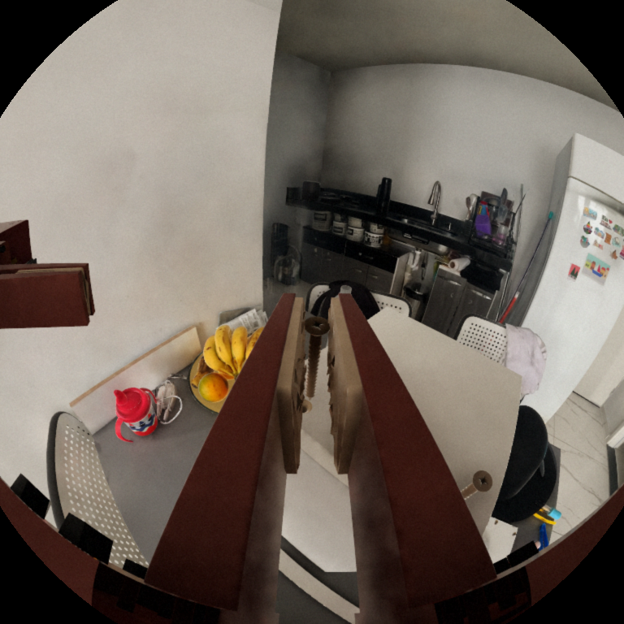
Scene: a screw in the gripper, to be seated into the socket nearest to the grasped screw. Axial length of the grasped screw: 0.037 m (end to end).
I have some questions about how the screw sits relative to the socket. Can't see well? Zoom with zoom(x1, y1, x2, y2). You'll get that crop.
zoom(210, 300, 360, 450)
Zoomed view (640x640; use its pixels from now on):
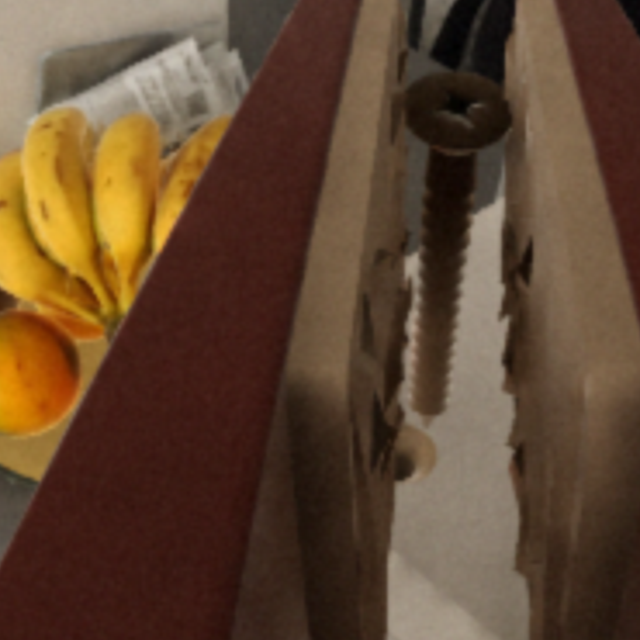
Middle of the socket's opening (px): [397, 453]
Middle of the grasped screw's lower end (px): [425, 430]
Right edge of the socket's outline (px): [432, 457]
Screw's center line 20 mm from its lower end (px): [440, 280]
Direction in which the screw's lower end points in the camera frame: [-0.06, 0.80, 0.60]
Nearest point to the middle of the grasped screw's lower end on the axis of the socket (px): [403, 387]
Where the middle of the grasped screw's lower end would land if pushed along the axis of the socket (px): [417, 494]
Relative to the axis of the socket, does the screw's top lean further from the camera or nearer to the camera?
Nearer
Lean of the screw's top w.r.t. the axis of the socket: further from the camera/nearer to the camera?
Nearer
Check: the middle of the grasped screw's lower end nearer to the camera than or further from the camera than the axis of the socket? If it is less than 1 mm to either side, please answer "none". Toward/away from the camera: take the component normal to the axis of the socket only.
Nearer
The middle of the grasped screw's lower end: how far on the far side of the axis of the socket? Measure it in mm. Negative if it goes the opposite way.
-5
